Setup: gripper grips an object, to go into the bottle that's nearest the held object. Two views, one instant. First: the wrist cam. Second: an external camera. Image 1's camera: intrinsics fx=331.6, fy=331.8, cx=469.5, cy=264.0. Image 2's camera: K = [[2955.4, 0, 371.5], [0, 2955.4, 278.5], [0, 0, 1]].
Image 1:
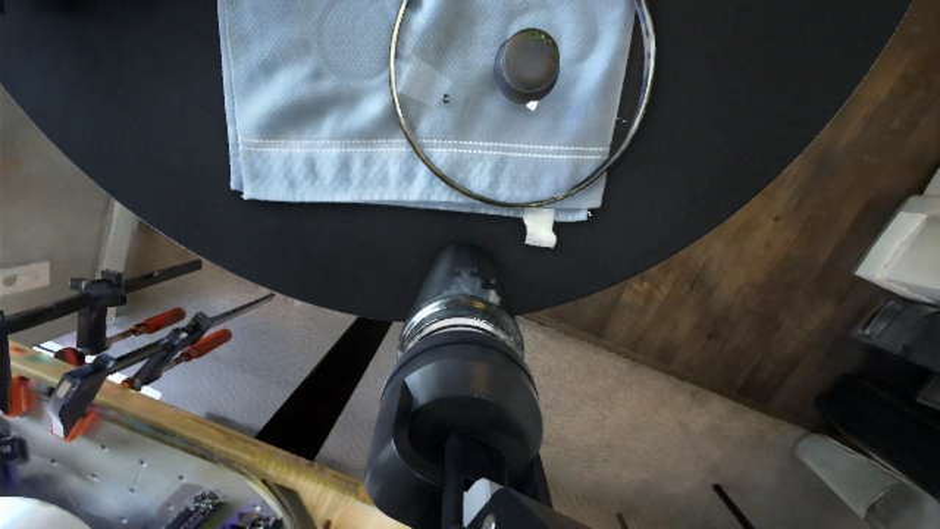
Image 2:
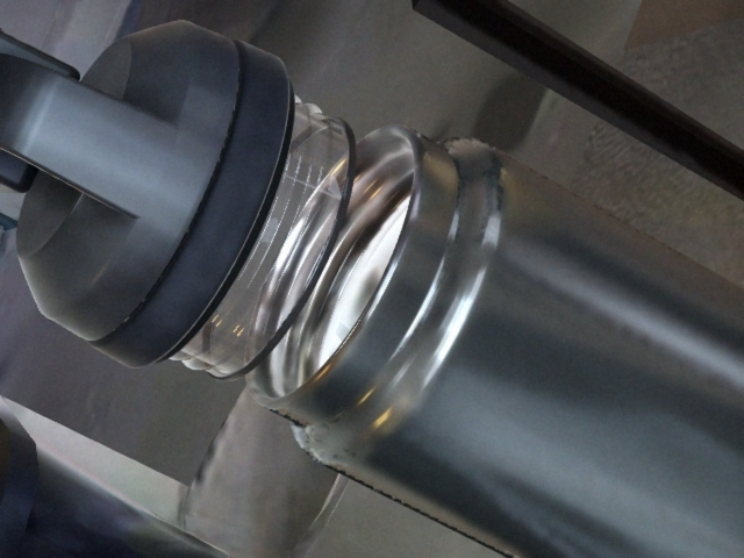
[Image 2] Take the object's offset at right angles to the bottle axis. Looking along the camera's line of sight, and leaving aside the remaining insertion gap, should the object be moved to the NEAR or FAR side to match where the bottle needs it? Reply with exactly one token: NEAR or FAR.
FAR
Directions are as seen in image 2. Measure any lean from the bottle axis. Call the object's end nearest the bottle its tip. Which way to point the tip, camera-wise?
Away from the camera.
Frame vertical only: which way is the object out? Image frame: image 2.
Toward the bottom
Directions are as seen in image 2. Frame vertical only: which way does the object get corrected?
Toward the top
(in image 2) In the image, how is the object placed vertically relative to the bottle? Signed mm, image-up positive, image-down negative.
-2.6 mm
